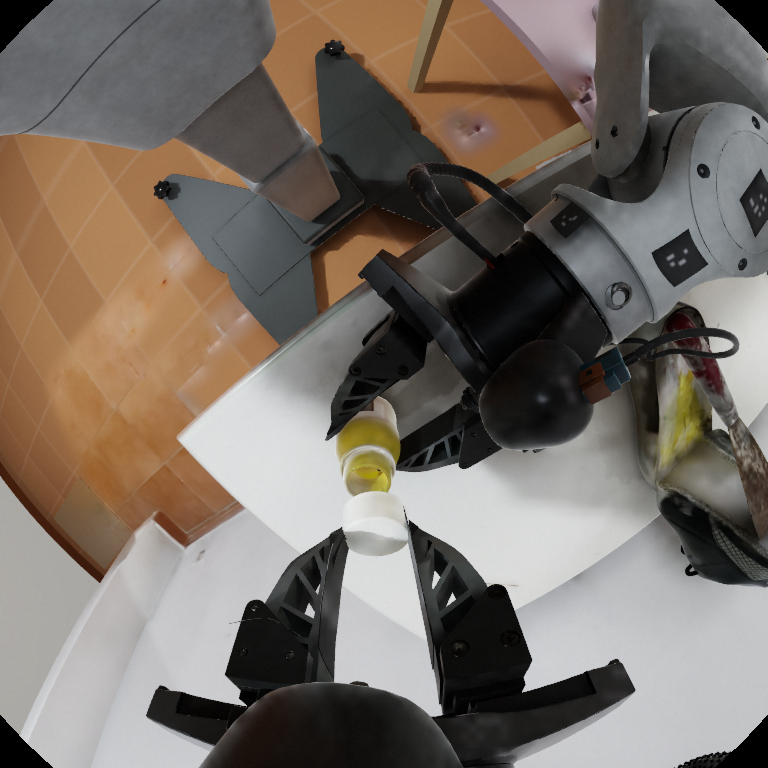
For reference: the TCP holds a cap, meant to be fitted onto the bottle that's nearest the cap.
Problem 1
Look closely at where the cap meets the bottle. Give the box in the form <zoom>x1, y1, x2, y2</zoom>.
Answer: <zoom>310, 430, 430, 550</zoom>
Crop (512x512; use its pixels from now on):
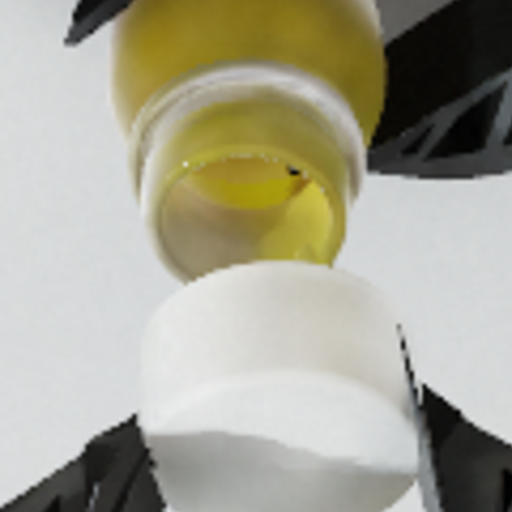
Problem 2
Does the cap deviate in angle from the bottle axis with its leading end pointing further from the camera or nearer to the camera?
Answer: nearer
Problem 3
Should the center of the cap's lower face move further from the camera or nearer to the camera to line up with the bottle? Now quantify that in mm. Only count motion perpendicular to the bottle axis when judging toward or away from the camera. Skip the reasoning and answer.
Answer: 0 mm
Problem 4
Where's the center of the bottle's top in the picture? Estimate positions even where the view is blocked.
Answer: [252, 234]
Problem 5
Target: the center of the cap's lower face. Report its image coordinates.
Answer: [278, 352]
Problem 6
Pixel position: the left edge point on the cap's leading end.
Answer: [141, 353]
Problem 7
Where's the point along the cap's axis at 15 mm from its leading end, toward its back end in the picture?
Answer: [282, 455]
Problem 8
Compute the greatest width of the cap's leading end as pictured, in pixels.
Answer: 273 px
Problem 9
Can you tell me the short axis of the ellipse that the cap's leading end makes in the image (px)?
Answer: 174 px
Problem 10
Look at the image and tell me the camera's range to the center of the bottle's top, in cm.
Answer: 19.2 cm
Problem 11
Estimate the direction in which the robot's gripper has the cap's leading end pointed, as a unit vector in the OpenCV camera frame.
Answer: [-0.04, -0.48, 0.88]
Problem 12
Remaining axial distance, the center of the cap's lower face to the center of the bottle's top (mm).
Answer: 23 mm
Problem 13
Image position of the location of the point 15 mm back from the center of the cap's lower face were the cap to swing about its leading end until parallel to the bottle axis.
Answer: [281, 443]
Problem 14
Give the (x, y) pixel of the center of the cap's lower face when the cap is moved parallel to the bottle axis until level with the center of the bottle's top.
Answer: [275, 234]
